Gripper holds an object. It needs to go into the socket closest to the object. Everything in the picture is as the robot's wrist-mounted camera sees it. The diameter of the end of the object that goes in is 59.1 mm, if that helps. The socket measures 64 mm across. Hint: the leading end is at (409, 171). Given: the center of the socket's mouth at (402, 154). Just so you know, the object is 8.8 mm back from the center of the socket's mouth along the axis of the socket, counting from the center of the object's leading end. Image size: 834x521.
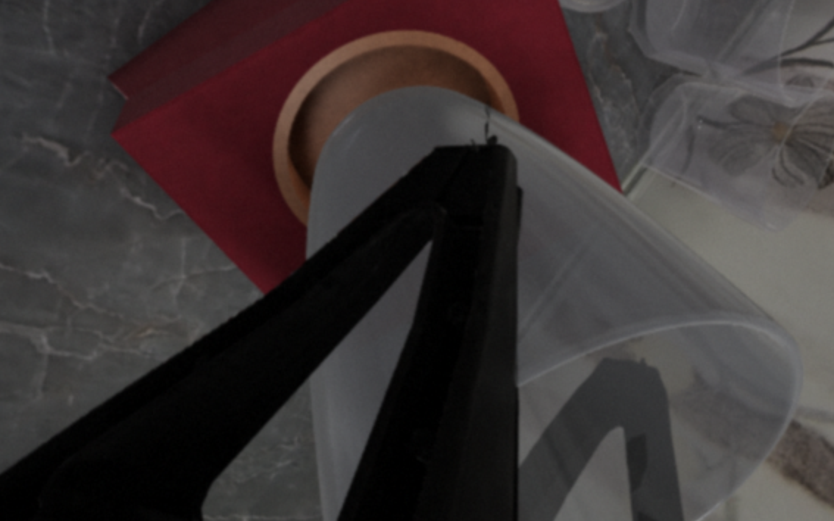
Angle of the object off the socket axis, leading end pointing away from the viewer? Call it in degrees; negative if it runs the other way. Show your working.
Leading end at (409, 171)
50 mm back along its center line: (475, 293)
If it were straight, that would be at (457, 287)
The difference has a component of 13.3 px away from the viewer
At about 3.46 px/mm, that's 13.3 / 3.46 = 3.8 mm
Its tail end leans asin(3.8 / 50) = 4° that way, so its leading end points toward the viewer
=> -4

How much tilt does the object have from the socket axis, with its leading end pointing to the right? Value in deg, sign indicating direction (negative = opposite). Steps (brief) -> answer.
Leading end at (409, 171)
50 mm back along its center line: (475, 293)
If it were straight, that would be at (457, 287)
The difference has a component of 15.2 px to the right
At about 4.75 px/mm, that's 15.2 / 4.75 = 3.2 mm
Its tail end leans asin(3.2 / 50) = 4° that way, so its leading end points to the left
=> -4
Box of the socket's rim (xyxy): [287, 44, 507, 245]
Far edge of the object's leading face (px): (435, 236)
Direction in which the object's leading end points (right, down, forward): [-0.34, -0.56, 0.76]
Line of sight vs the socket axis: 29 degrees
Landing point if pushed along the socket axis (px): (403, 157)
